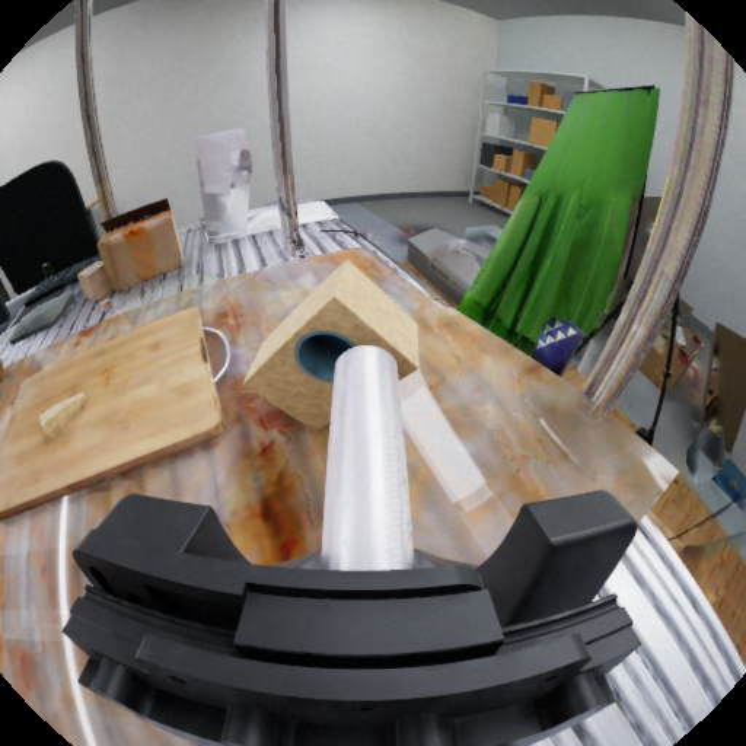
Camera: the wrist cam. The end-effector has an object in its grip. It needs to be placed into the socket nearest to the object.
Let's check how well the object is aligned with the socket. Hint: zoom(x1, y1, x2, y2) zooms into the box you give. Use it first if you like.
zoom(180, 270, 530, 620)
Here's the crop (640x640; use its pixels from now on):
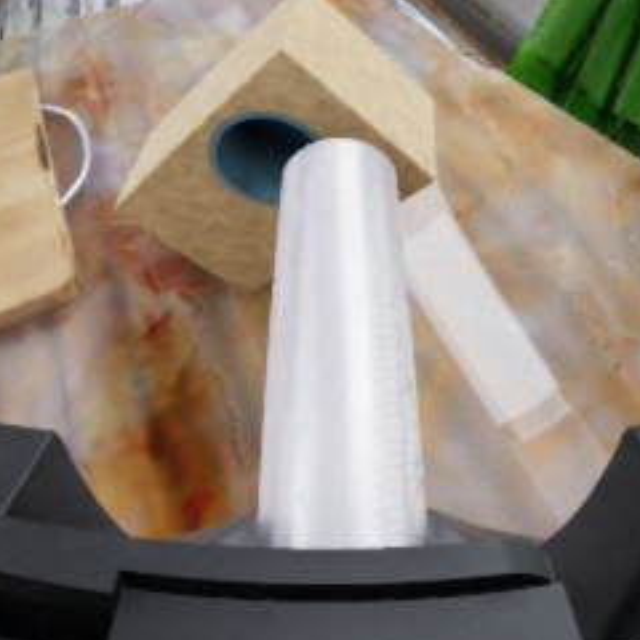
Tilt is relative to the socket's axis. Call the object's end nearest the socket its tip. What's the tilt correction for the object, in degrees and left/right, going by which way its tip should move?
6° right
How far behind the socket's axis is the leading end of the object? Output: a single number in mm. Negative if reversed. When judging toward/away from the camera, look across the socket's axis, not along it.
-9.1
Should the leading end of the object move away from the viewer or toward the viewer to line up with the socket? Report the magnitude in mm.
9.1 mm away
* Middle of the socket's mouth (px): (268, 161)
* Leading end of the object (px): (339, 179)
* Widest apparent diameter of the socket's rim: 108 px
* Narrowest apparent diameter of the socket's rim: 79 px
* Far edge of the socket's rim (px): (263, 198)
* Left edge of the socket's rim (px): (215, 150)
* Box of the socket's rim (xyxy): [215, 117, 322, 199]
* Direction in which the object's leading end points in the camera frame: [-0.02, -0.71, 0.71]
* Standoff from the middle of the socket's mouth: 12.0 mm
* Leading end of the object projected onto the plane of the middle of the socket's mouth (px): (342, 158)
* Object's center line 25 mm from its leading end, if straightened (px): (332, 230)
